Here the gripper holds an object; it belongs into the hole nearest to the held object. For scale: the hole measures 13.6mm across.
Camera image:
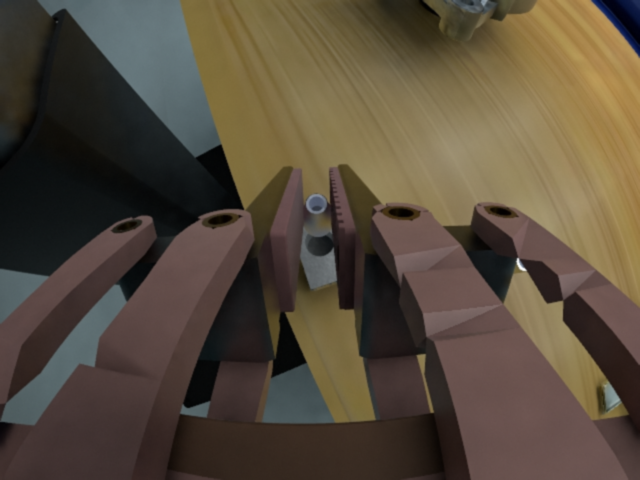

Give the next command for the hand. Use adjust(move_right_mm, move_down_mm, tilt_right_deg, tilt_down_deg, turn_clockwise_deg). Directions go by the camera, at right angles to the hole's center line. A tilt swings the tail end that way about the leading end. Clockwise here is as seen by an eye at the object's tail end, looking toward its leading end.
adjust(-0.1, 3.9, -1, 0, 0)
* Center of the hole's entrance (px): [319, 241]
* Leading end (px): [318, 223]
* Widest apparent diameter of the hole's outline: 29 px
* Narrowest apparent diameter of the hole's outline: 28 px
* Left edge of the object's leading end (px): [303, 223]
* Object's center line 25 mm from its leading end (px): [316, 203]
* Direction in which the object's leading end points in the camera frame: [0.02, 0.19, 0.98]
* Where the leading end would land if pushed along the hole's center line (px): [319, 233]
